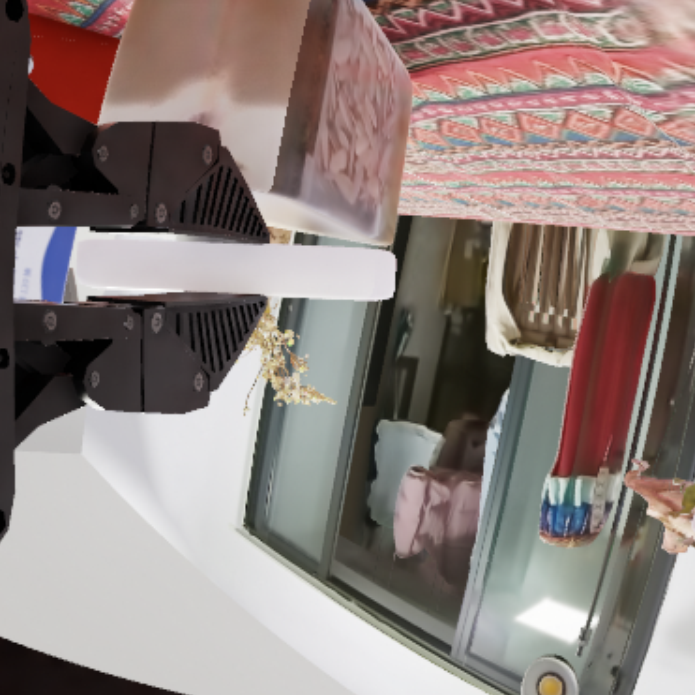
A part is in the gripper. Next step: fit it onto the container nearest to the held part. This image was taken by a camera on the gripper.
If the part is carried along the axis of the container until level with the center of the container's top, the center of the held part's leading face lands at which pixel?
(256, 207)
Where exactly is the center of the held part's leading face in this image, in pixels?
(247, 251)
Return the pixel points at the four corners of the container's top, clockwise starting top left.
(78, 162), (280, 190), (396, 249), (243, 222)
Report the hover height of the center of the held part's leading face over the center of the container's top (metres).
0.0207
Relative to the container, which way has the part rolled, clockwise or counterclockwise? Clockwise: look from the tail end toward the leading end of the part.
Clockwise
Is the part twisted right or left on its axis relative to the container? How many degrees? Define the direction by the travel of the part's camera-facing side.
17 deg right
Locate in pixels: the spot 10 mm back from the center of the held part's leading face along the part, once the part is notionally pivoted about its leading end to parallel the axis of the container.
(242, 272)
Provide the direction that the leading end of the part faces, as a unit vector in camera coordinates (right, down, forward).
[0.03, -1.00, 0.03]
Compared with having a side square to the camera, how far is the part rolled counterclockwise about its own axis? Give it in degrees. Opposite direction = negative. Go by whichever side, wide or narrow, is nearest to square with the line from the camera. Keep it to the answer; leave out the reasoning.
12
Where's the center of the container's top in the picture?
(256, 210)
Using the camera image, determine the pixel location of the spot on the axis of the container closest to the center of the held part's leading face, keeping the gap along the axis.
(247, 252)
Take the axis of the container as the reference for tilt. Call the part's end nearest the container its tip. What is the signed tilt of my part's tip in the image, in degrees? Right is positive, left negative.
-10°
